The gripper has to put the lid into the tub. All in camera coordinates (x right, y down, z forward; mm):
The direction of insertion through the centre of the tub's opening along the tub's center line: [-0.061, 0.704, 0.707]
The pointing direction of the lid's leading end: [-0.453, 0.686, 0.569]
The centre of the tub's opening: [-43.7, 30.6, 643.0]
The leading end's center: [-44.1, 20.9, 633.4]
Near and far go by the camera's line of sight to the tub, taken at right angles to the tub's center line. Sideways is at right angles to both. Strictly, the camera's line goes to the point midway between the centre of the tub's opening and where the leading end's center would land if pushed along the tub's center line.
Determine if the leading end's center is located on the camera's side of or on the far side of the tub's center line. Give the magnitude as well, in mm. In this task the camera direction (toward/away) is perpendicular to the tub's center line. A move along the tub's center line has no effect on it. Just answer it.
far side, 0.2 mm

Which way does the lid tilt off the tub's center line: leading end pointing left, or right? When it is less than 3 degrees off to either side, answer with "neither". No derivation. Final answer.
left

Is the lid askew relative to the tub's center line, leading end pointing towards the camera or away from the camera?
towards

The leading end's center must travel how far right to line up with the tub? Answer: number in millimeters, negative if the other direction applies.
1.3
